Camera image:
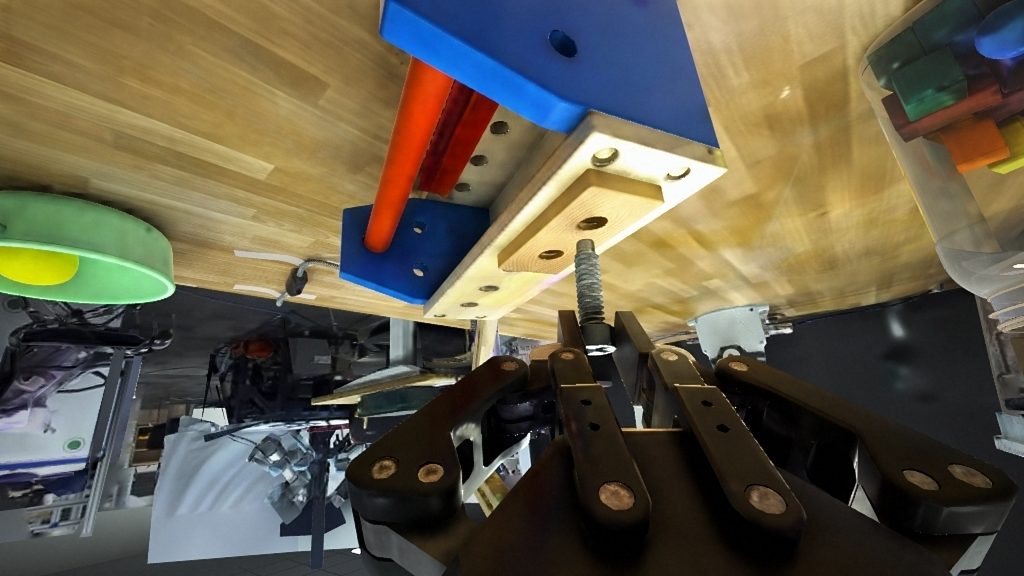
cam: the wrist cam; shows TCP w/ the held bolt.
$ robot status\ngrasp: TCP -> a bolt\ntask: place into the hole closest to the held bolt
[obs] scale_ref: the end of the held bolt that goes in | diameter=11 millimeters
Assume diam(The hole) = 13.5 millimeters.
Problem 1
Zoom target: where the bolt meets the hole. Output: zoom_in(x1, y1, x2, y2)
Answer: zoom_in(530, 200, 670, 340)
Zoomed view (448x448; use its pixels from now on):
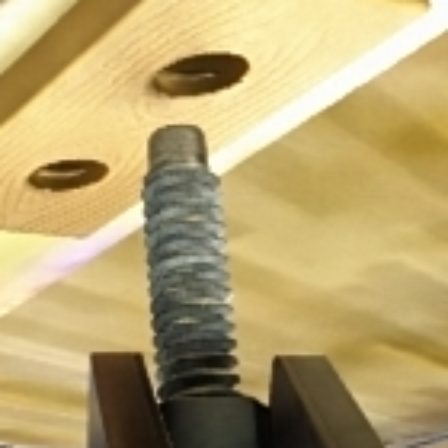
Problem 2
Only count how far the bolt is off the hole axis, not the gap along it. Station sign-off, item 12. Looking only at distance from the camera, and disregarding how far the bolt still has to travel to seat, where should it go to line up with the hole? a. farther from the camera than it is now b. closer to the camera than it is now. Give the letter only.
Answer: b
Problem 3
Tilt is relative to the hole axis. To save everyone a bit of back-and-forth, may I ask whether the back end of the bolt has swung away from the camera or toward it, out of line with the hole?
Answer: Toward
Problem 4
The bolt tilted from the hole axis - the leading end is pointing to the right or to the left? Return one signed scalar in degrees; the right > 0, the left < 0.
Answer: +3.3
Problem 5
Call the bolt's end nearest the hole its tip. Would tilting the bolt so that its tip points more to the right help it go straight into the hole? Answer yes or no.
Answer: no
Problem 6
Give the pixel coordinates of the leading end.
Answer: [175, 134]
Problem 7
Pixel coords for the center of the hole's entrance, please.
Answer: [201, 76]
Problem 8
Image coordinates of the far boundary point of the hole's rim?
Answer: [204, 96]
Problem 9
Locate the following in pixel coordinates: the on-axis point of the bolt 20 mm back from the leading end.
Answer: [187, 262]
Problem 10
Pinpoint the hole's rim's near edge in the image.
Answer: [198, 54]
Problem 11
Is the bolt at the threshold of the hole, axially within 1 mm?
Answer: No
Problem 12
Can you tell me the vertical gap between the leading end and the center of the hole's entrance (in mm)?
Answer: 5.9
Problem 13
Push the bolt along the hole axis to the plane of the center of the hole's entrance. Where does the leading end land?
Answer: [170, 98]
